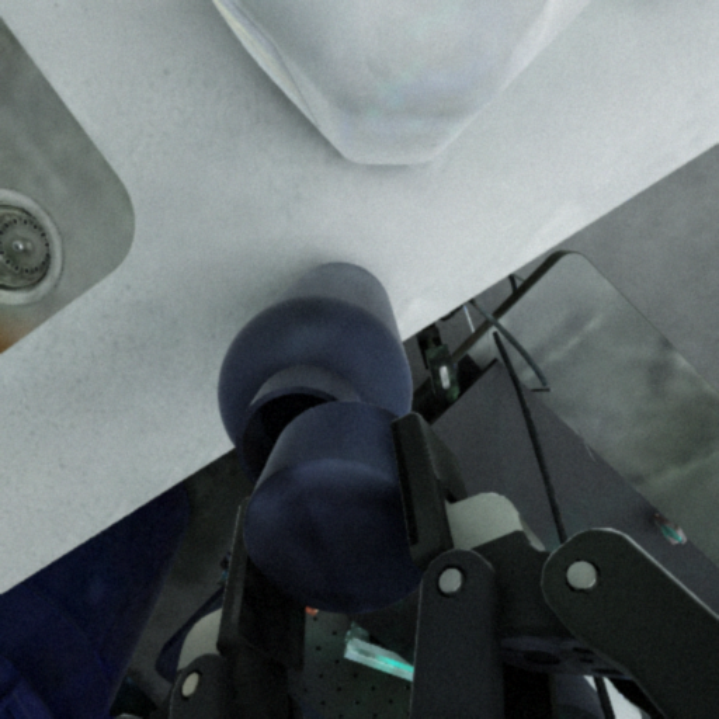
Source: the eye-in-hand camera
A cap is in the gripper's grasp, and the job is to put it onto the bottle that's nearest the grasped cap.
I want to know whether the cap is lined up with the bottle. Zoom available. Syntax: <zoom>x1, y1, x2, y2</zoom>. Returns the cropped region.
<zoom>90, 230, 500, 640</zoom>
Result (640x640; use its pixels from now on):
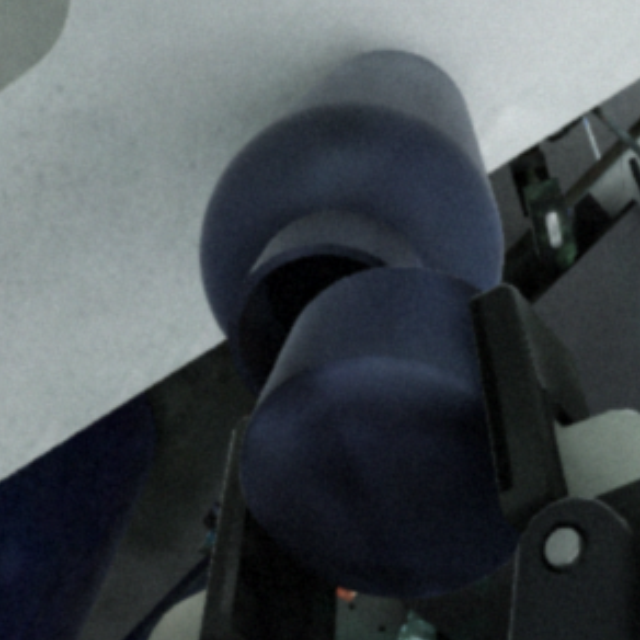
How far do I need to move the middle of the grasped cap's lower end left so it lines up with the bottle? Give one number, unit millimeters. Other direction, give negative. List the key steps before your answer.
Leading end at [408, 374], bottle at [327, 338]
Gap along the axis ≈ 9.5 mm
Pushed straight on, it lands at [410, 349]
Its miss has a component of 83.3 px right
Scale that way ≈ 5.52 px/mm
Offset = 83.3 / 5.52 = 15.1 mm
=> 15.1
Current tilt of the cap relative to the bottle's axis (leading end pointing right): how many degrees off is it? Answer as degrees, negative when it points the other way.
3
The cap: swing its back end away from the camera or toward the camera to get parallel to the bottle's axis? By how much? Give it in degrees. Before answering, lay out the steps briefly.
If it were straight, the cap would be seen about 28° from end-on
It's seen about 35° from end-on
Its back end leans 35 - 28 = 7° away from the camera, so its leading end points toward the camera
=> toward, 7°
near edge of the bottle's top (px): [342, 244]
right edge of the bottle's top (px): [427, 355]
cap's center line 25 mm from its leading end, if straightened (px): [403, 460]
